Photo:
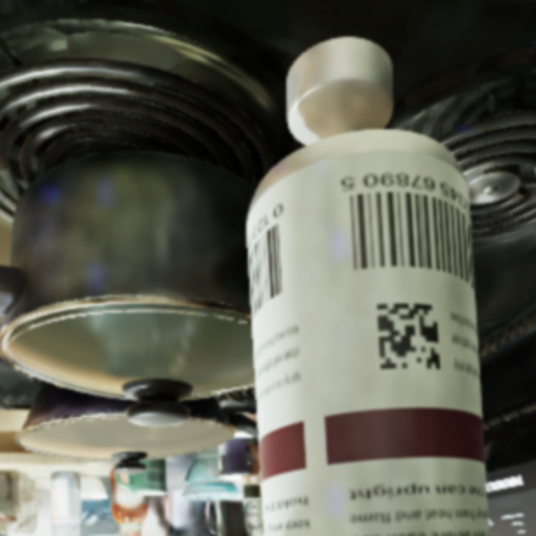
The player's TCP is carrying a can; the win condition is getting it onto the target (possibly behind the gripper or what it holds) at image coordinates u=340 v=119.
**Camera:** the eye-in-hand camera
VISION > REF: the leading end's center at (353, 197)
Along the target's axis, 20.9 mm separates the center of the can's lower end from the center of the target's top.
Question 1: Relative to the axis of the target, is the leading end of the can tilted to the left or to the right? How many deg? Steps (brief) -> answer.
Leading end at (353, 197)
50 mm back along its center line: (365, 400)
If it were straight, that would be at (360, 401)
The difference has a component of 5.0 px to the right
At about 4.17 px/mm, that's 5.0 / 4.17 = 1.2 mm
Its rear end leans asin(1.2 / 50) = 1° that way, so its leading end points to the left
Answer: Left, 1 deg
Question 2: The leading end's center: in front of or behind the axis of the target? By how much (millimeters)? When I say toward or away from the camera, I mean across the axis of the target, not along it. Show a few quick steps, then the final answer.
Leading end at (353, 197), target at (340, 119)
Gap along the axis ≈ 20.9 mm
Pushed straight on, it lands at (350, 112)
Its miss has a component of 5.3 px toward the viewer
Scale that way ≈ 2.8 px/mm
Offset = 5.3 / 2.8 = 1.9 mm
Answer: In front, 1.9 mm
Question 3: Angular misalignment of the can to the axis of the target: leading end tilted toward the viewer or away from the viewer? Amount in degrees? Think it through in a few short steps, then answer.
If it were straight, the can would be seen about 61° from end-on
It's seen about 60° from end-on
Its rear end leans 61 - 60 = 1° toward the viewer, so its leading end points away from the viewer
Answer: Away, 1 deg
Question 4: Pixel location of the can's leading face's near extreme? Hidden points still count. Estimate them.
(351, 128)
